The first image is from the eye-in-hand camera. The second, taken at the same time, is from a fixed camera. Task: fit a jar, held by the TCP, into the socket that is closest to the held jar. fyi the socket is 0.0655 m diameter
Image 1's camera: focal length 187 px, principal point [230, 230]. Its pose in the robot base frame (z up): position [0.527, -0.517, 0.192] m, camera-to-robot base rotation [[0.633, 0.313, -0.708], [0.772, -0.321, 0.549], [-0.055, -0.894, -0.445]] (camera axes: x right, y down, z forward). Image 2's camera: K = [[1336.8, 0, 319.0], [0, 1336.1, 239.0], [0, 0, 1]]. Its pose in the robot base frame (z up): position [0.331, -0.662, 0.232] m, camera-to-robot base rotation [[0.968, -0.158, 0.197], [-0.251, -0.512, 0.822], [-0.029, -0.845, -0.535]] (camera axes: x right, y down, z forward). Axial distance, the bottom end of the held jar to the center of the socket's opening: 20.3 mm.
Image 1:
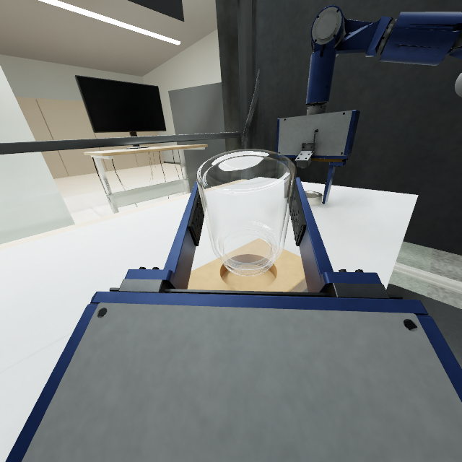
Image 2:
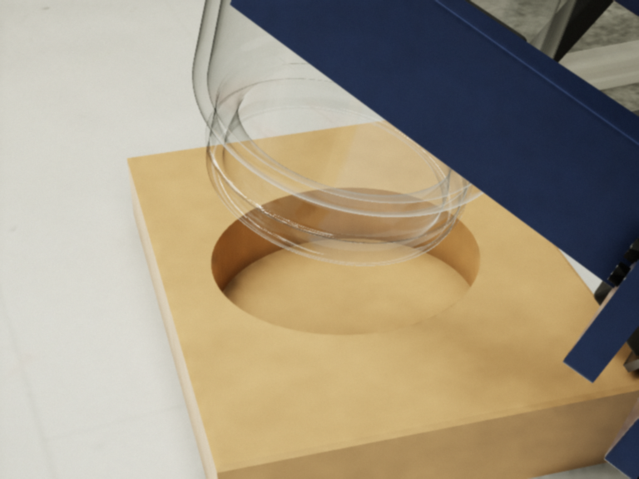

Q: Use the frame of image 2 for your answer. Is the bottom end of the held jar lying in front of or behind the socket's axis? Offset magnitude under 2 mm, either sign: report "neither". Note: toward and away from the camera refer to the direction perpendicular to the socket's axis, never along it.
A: neither
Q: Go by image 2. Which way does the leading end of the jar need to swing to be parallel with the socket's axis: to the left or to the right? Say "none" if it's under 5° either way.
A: right
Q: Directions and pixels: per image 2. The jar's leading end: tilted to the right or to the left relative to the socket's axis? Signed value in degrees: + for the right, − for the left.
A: -14.6
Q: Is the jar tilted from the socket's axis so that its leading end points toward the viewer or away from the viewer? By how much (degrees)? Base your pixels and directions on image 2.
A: away, 8.3°
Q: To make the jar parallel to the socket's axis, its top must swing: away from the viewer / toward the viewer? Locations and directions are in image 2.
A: away
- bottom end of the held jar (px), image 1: [247, 253]
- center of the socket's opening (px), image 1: [248, 269]
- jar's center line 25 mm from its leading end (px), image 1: [247, 238]
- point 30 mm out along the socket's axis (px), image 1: [247, 247]
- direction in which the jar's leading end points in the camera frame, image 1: [0.07, 0.73, 0.68]
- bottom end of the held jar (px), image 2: [332, 180]
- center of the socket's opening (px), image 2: [345, 255]
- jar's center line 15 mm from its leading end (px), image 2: [347, 130]
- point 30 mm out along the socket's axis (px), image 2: [342, 146]
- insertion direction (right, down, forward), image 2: [0.03, 0.84, 0.53]
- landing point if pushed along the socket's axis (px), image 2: [334, 252]
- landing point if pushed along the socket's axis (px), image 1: [247, 268]
